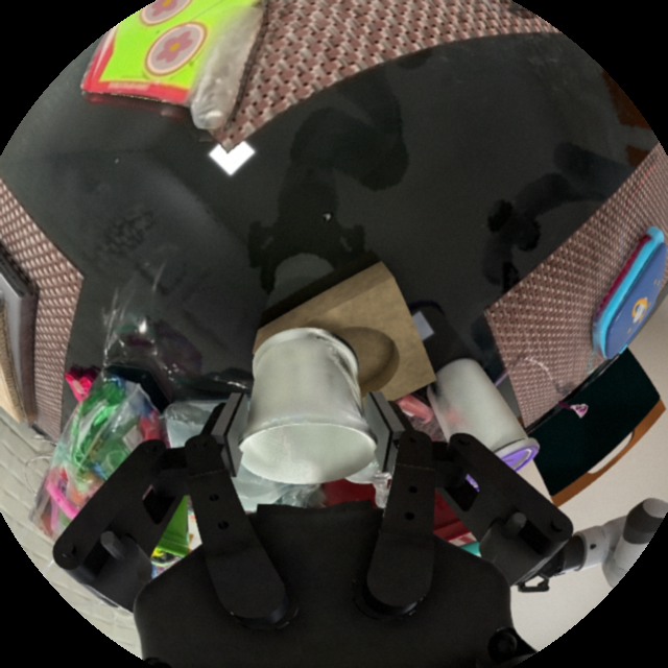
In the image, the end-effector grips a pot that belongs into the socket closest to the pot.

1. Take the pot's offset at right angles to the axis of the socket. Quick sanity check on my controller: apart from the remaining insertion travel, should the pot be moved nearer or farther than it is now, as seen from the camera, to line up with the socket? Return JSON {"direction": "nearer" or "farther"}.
{"direction": "farther"}

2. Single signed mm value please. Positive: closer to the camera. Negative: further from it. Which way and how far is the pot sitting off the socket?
10.6

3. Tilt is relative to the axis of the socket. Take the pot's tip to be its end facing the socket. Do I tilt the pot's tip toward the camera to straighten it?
No.

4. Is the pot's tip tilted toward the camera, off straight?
Yes.
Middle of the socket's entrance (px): (351, 368)
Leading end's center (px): (305, 368)
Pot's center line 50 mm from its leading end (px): (307, 440)
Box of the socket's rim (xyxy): [301, 326, 399, 400]
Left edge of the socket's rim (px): (301, 373)
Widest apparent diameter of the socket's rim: 99 px
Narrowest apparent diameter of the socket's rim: 72 px
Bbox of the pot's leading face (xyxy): [253, 326, 358, 401]
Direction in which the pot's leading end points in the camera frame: [-0.08, -0.60, 0.80]
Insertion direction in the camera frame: [-0.09, -0.57, 0.81]
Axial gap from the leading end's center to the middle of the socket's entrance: 7.1 mm
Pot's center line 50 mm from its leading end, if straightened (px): (307, 438)
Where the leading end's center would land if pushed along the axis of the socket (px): (305, 361)
